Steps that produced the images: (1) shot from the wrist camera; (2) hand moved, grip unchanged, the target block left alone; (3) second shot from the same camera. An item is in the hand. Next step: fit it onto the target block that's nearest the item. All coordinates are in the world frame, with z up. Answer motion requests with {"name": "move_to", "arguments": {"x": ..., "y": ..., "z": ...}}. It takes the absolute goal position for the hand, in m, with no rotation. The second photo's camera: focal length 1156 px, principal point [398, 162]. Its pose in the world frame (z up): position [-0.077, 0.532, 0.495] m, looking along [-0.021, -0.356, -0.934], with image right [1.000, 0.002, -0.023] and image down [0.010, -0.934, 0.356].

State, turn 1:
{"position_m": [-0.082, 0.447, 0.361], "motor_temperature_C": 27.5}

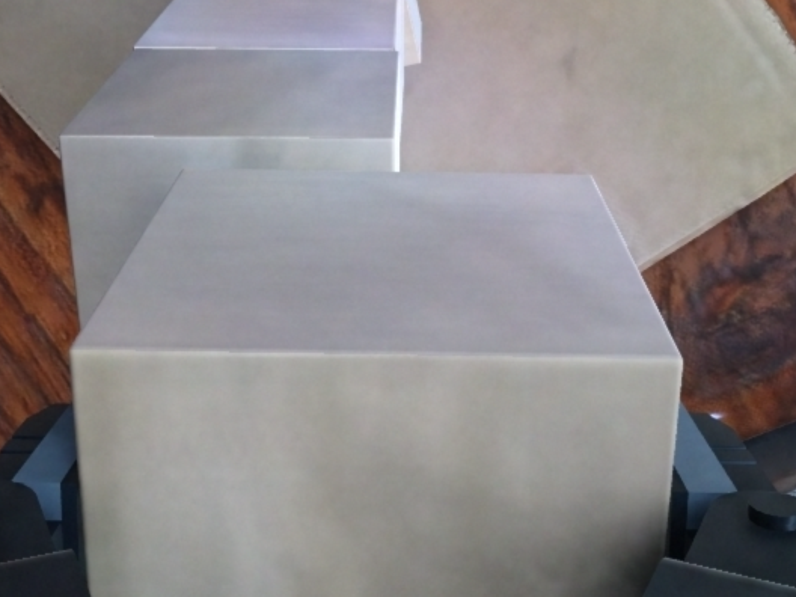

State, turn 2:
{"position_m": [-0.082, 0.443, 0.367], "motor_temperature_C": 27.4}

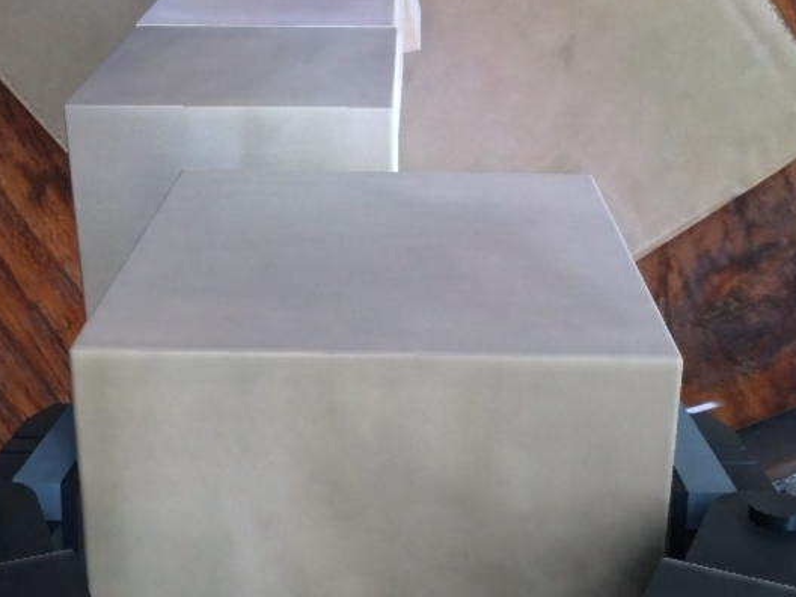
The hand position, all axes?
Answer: [-0.082, 0.443, 0.367]
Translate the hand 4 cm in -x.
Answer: {"name": "move_to", "arguments": {"x": -0.122, "y": 0.443, "z": 0.367}}
